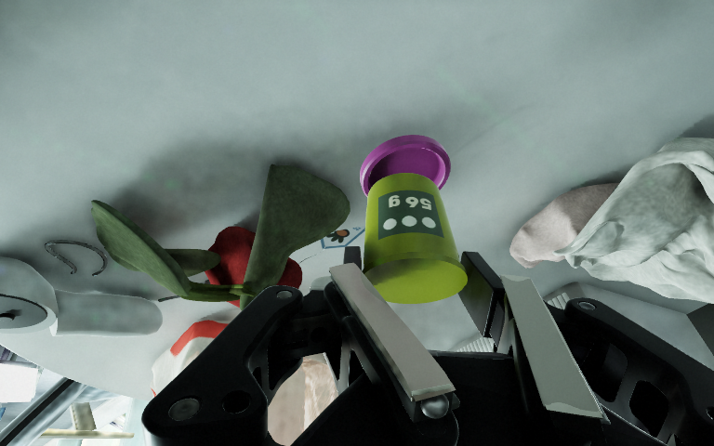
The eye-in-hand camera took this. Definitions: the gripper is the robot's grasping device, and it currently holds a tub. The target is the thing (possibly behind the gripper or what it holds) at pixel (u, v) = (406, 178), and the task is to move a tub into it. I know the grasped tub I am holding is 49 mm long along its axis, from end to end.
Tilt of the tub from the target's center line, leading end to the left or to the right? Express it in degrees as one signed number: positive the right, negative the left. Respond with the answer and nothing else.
10.1
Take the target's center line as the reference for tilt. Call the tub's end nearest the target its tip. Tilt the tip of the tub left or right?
Left
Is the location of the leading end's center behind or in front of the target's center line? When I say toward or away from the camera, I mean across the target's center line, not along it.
in front
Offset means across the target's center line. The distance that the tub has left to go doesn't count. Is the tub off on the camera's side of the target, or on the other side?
the camera's side
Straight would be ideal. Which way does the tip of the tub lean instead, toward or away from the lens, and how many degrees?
Toward the lens, 1.6°
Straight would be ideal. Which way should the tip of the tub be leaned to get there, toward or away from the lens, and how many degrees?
Away from the lens, 1.6°
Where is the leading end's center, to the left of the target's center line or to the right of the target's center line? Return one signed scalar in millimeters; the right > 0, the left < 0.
-4
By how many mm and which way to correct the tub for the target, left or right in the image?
4 mm right
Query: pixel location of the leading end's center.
[403, 196]
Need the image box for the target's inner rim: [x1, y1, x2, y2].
[368, 148, 444, 204]
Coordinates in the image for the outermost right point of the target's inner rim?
[444, 166]
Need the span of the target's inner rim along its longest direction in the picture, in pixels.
78 px
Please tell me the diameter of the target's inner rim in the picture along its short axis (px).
53 px
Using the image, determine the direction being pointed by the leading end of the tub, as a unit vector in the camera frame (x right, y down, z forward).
[0.02, -0.83, 0.56]
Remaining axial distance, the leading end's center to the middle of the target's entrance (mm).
15 mm
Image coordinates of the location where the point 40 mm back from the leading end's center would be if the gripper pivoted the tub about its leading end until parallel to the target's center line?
[422, 260]
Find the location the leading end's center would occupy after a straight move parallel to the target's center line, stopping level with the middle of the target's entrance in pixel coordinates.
[397, 176]
